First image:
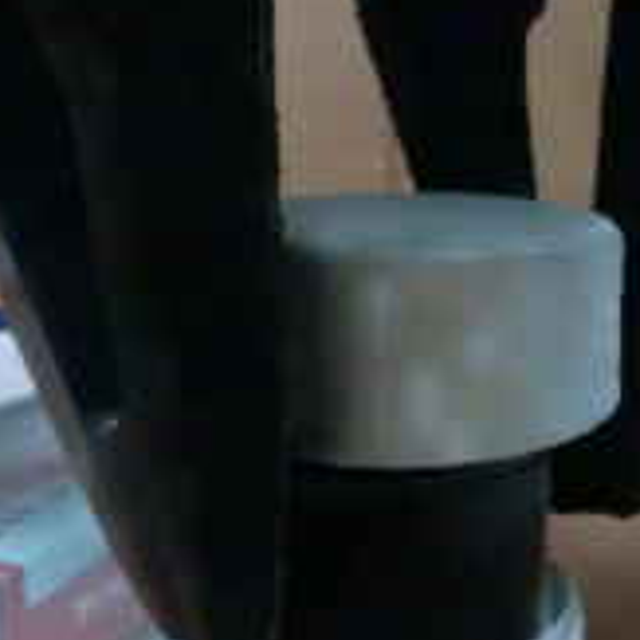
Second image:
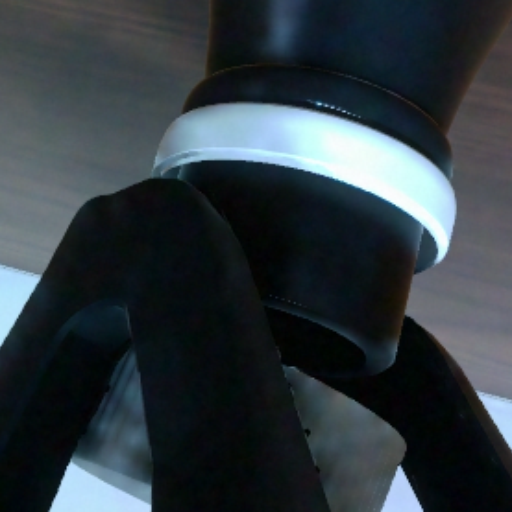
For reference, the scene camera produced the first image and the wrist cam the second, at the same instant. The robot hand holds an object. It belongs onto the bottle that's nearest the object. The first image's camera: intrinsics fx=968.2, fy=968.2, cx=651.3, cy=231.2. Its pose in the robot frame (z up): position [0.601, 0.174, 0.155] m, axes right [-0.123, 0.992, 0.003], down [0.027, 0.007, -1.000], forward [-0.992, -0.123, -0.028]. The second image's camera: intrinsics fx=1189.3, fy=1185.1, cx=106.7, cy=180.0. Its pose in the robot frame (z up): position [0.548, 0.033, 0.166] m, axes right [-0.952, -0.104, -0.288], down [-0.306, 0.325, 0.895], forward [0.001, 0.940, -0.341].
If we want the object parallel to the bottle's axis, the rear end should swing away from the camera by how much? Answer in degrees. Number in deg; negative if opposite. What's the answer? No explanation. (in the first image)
8
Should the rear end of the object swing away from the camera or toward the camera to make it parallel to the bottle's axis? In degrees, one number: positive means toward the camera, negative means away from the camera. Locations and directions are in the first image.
-8
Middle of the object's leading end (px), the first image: (423, 390)
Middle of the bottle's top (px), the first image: (387, 447)
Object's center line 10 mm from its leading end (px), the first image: (424, 264)
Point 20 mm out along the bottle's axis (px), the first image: (386, 190)
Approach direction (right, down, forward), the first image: [0.00, 1.00, 0.03]
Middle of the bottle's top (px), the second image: (264, 335)
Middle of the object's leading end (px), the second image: (254, 385)
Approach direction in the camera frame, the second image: [0.29, -0.89, 0.34]
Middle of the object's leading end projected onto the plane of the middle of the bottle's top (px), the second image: (265, 343)
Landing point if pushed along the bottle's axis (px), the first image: (423, 446)
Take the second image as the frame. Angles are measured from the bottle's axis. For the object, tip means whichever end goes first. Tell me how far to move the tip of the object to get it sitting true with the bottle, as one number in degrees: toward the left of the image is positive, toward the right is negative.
8°
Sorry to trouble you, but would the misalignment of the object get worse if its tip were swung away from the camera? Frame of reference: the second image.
No
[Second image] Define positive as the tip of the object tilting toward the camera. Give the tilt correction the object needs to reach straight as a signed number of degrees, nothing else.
-2
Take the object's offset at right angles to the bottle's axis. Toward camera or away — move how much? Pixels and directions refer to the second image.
2.7 mm toward the camera.
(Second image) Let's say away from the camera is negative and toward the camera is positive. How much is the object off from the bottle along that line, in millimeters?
-2.7 mm
